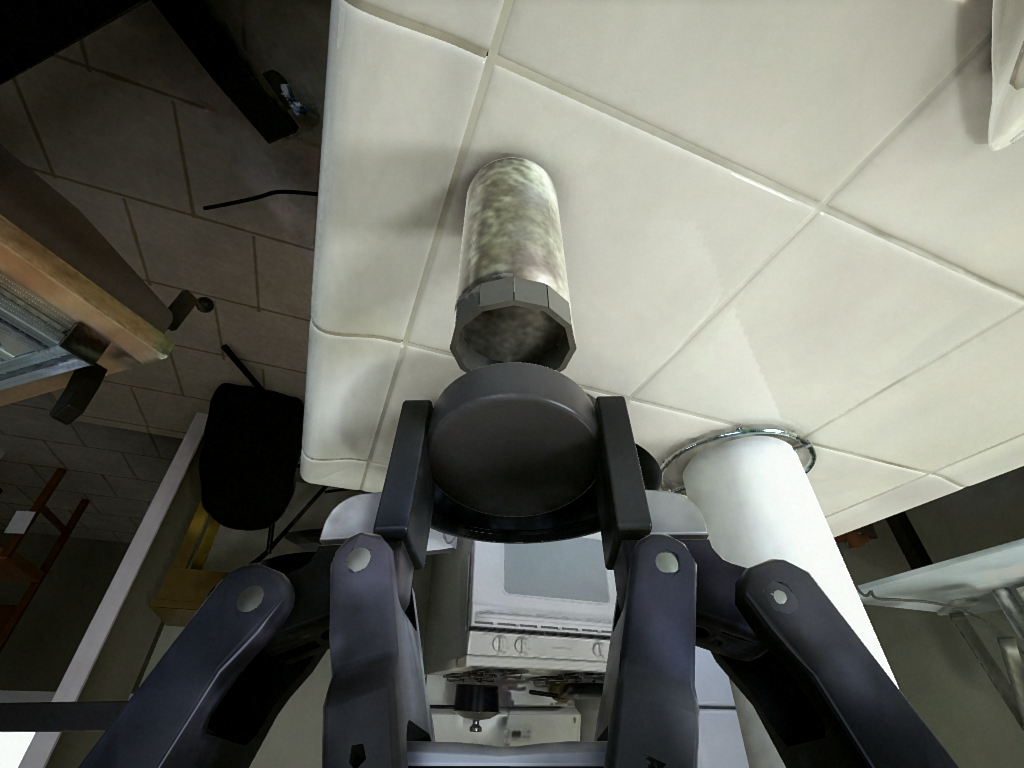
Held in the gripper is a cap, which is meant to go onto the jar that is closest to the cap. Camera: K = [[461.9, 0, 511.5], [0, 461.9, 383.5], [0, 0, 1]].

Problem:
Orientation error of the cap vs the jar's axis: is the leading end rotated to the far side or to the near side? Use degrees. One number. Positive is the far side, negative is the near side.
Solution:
14
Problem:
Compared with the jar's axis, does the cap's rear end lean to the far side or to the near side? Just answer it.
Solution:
Near side
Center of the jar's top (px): (513, 349)
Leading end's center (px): (513, 428)
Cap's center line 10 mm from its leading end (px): (513, 455)
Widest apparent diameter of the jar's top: 126 px
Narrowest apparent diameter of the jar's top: 86 px
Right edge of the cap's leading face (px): (597, 428)
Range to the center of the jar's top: 14.5 cm
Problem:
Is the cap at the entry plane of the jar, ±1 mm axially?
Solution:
No
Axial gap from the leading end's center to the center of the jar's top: 29.4 mm
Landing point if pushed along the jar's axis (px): (513, 349)
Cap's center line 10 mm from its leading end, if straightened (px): (514, 461)
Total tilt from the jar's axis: 14°
